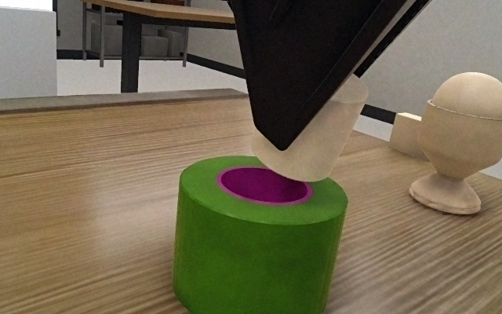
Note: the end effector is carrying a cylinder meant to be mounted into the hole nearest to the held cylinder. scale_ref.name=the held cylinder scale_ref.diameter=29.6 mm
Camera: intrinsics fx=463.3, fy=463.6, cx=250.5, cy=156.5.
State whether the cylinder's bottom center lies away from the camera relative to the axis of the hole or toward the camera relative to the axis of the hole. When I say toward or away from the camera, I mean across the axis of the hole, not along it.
toward
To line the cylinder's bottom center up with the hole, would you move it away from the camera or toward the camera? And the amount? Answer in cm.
away, 0.2 cm
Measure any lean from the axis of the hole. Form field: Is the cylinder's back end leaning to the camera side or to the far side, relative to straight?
The back end leans 15° to the camera side.
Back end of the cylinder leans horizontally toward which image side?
Right
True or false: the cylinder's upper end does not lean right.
false
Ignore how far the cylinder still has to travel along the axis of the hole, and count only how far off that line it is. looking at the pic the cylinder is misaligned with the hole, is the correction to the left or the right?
to the left
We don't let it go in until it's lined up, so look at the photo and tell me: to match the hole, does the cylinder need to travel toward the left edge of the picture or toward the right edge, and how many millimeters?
Toward the left edge, 8 mm
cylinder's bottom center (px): (291, 154)
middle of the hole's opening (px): (264, 183)
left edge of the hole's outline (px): (220, 176)
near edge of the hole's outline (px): (260, 201)
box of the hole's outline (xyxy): [220, 167, 307, 202]
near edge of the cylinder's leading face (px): (286, 178)
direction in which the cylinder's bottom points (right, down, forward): [-0.28, 0.78, 0.56]
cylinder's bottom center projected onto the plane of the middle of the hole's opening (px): (285, 189)
